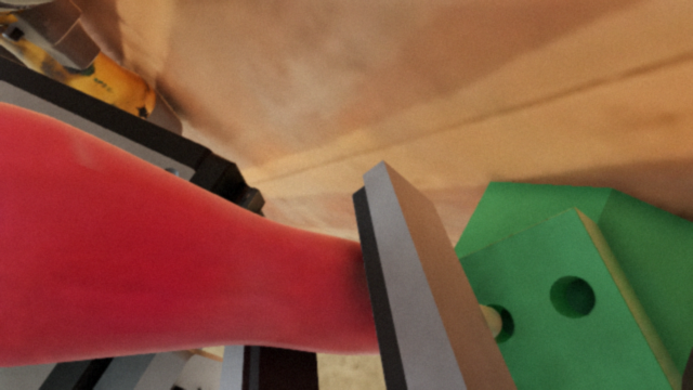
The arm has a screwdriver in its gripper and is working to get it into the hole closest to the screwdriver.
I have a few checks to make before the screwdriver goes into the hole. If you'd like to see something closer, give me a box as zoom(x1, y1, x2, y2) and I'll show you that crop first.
zoom(430, 270, 540, 380)
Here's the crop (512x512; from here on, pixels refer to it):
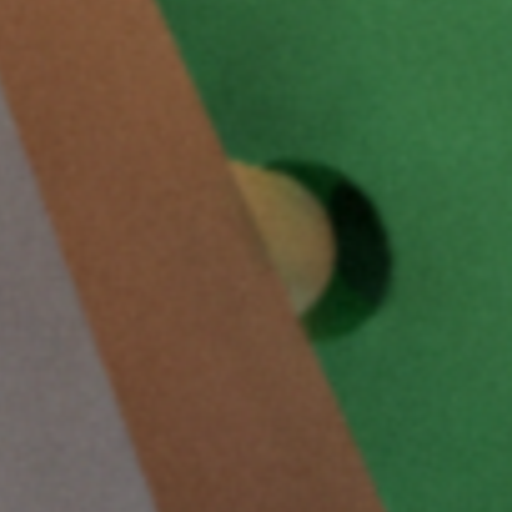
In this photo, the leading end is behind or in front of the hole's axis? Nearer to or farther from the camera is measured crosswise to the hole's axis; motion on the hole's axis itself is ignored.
Behind
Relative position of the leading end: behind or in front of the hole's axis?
Behind
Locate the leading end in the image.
(264, 246)
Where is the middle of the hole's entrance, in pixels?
(300, 250)
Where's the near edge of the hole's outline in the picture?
(388, 237)
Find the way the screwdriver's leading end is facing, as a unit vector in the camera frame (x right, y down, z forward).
[0.64, 0.28, 0.72]
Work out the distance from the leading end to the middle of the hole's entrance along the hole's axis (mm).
0.7
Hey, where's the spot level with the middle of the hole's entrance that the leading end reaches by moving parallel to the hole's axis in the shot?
(269, 245)
